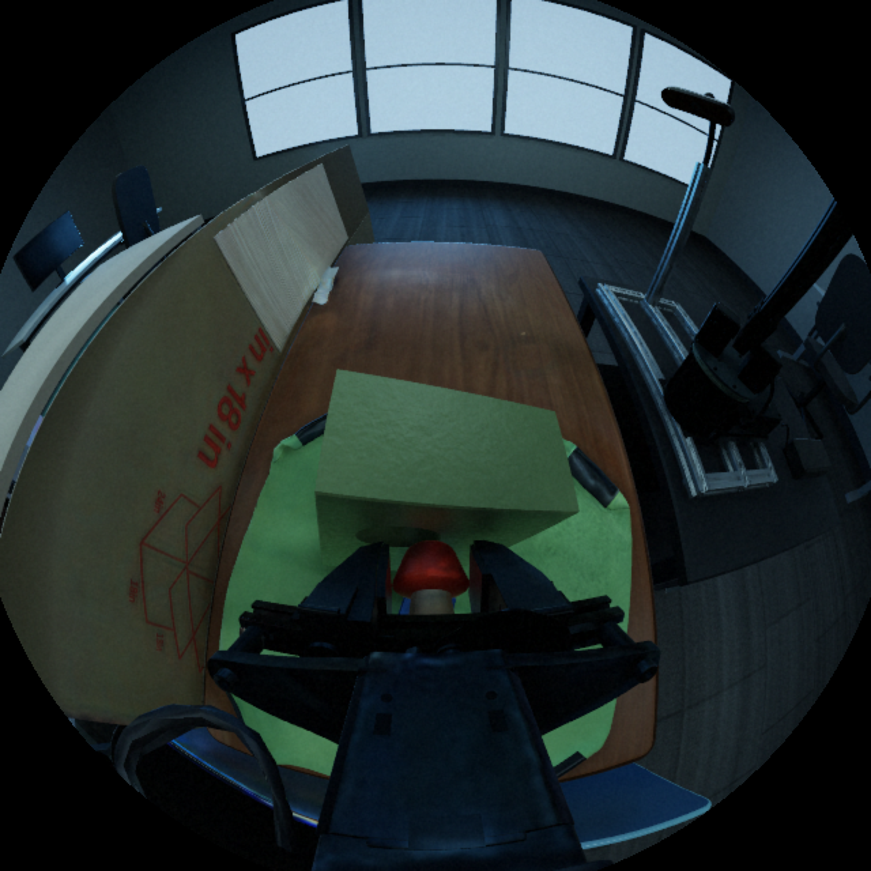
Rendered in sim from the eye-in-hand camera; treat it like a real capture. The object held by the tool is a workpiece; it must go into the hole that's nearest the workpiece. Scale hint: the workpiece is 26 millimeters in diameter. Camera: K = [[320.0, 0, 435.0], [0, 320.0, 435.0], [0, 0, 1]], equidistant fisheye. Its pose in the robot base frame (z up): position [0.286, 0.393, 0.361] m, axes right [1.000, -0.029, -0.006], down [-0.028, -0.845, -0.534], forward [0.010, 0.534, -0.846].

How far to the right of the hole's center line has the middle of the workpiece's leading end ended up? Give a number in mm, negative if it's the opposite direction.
11.6
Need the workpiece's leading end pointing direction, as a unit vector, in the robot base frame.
[0.00, 0.97, -0.25]
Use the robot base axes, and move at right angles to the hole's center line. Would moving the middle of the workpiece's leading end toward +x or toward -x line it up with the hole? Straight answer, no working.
-x
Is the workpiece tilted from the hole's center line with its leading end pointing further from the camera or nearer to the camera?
further
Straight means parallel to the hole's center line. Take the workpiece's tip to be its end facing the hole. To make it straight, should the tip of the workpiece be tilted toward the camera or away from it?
The tip should be tilted 14.6° toward the camera.
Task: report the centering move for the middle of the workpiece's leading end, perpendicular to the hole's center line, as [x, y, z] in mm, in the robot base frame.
[-11.6, 0.0, 0.1]
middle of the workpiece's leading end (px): (429, 546)
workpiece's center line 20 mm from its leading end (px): (431, 598)
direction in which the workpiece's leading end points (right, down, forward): [-0.03, -0.68, 0.73]
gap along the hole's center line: 3.3 mm
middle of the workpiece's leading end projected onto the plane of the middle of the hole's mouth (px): (429, 537)
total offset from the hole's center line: 11.6 mm
